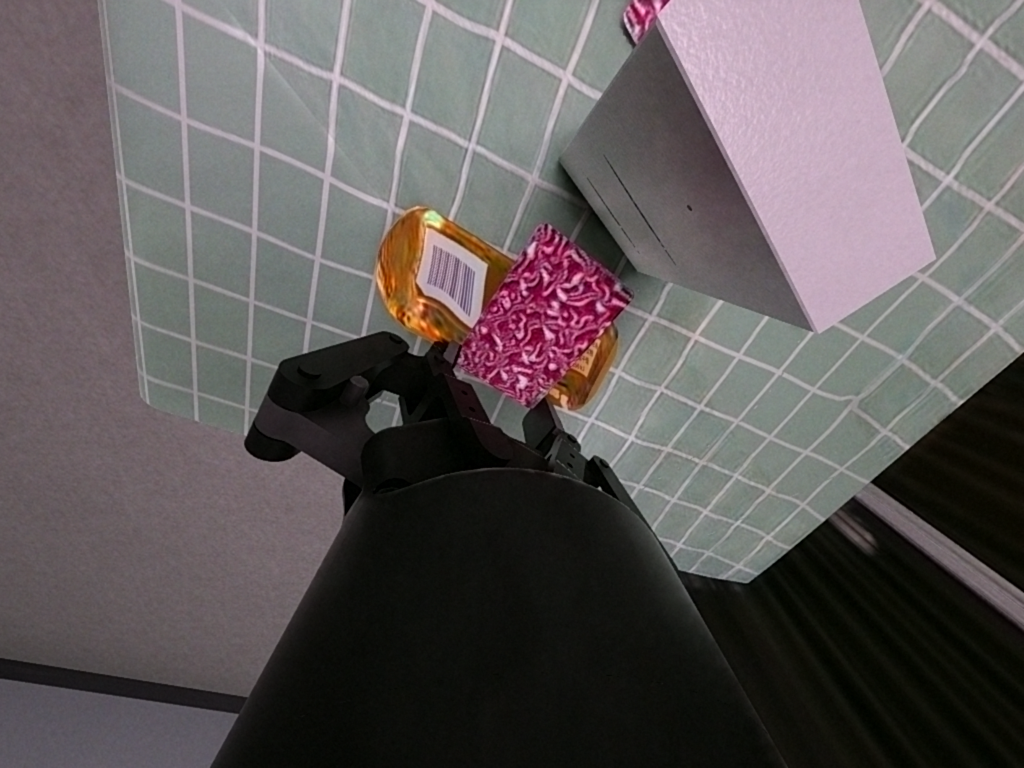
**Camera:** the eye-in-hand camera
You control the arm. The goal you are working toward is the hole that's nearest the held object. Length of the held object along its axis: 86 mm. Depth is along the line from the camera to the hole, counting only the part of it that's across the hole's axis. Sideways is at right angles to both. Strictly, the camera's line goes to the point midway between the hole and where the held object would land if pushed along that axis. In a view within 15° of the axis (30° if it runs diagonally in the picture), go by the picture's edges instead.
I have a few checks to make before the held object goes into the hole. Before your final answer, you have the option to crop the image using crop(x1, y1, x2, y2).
crop(420, 150, 770, 500)
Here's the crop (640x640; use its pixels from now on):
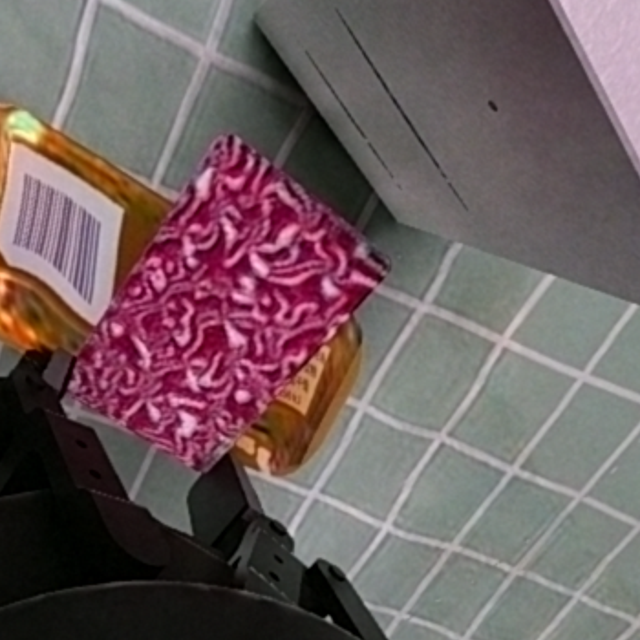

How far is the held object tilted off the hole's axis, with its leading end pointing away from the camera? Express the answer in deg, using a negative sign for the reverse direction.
-10

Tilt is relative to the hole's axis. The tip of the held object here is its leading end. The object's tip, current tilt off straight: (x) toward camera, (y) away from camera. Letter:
x

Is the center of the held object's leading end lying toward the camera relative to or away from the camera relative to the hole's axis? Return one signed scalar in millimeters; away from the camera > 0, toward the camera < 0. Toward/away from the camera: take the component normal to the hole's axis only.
+1.9

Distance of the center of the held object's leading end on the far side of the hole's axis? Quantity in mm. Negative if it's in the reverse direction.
+1.9

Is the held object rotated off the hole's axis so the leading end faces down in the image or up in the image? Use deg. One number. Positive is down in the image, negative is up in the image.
-11

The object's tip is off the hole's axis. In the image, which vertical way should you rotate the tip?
Down
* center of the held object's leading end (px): (315, 197)
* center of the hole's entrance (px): (404, 115)
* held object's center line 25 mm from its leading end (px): (252, 278)
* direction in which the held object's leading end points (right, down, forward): [0.55, -0.69, -0.47]
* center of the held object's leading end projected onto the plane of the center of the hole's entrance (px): (403, 118)
